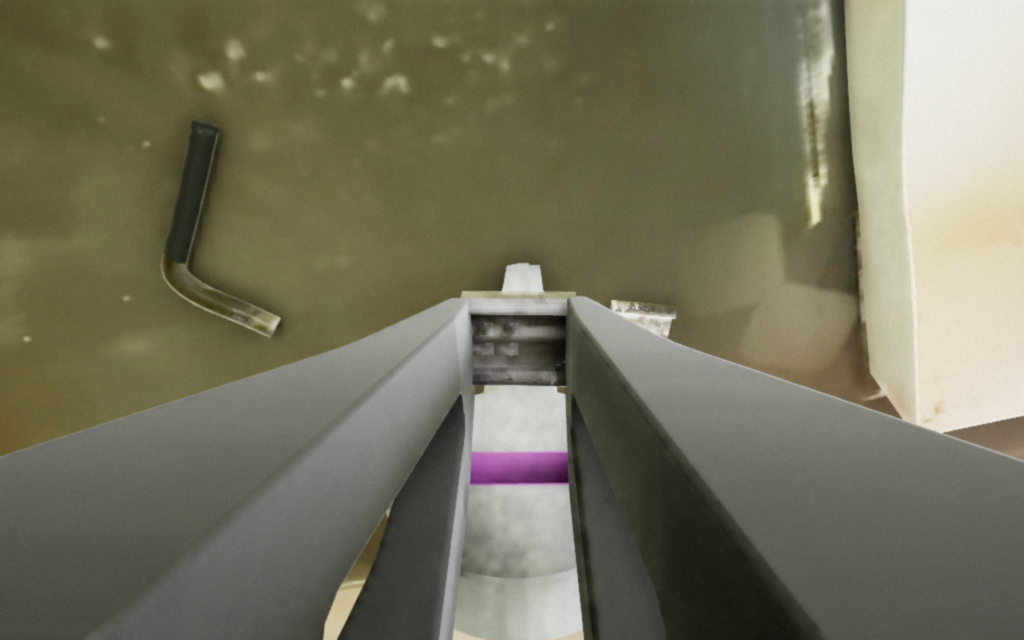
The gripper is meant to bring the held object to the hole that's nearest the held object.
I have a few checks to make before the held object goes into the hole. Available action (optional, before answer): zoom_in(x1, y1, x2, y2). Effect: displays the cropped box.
zoom_in(390, 180, 690, 480)
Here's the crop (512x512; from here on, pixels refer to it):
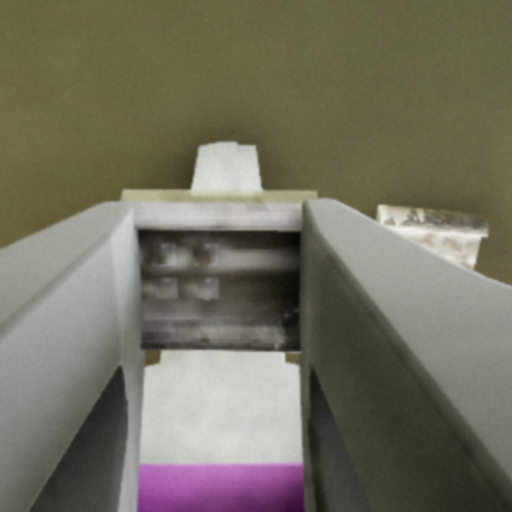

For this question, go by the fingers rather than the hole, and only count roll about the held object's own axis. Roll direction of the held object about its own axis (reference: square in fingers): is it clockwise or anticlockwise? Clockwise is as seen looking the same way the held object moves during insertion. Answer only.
Clockwise

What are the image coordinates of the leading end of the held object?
(222, 342)

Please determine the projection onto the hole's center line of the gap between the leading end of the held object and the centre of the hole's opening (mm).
14.3

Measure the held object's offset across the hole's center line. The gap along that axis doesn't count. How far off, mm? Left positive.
-0.7 mm

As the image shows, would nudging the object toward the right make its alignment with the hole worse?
Yes

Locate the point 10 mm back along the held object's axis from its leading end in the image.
(219, 238)

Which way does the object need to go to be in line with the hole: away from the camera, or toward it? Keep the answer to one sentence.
It needs to go toward the camera.

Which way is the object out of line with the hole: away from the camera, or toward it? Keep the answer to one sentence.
It is out of line away from the camera.

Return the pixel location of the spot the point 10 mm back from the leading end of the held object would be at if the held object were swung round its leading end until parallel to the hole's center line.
(218, 238)

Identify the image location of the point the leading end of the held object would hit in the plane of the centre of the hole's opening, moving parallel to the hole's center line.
(226, 473)

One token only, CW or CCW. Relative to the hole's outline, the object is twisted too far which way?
CW

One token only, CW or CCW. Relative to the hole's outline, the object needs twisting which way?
CCW

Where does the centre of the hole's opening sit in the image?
(218, 491)

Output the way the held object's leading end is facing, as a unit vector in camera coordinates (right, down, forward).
[0.03, 0.86, 0.51]
